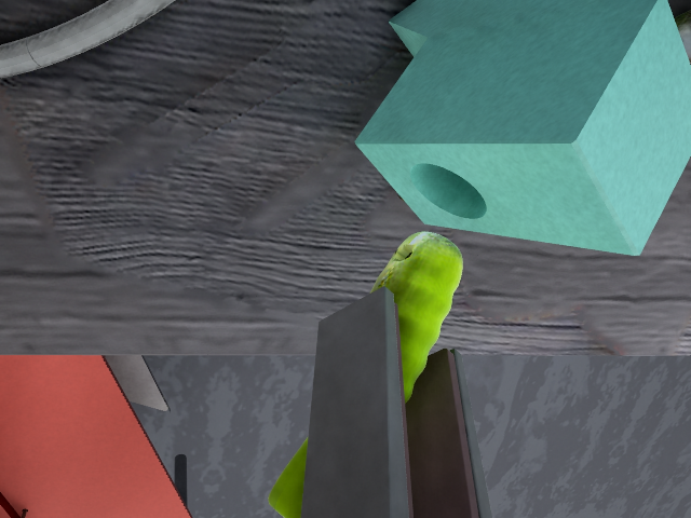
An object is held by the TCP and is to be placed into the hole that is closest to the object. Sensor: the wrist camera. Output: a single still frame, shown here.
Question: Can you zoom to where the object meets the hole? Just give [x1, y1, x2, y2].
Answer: [350, 90, 580, 320]
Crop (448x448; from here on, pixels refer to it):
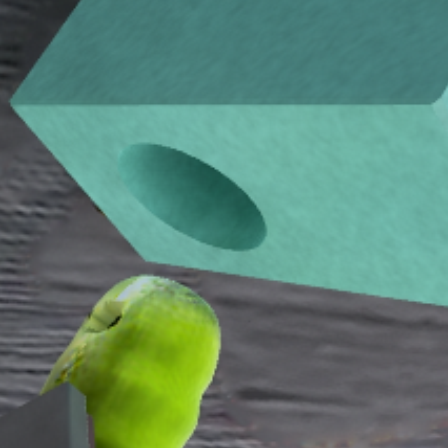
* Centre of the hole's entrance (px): (190, 198)
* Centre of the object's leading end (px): (176, 293)
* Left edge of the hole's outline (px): (118, 155)
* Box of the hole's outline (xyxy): [117, 143, 266, 250]
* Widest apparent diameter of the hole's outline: 169 px
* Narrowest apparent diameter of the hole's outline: 72 px
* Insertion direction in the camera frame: [0.54, -0.81, 0.25]
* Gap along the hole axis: 1.2 cm
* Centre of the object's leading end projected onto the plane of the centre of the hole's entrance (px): (218, 226)

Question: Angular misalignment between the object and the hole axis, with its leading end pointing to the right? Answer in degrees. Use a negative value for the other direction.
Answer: -5

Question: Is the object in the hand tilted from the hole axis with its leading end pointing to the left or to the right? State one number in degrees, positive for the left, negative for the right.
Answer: 5

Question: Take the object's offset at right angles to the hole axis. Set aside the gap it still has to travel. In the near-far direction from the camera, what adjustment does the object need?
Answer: Move it nearer the camera.

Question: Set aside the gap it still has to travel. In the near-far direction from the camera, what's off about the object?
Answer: It's too far from the camera.
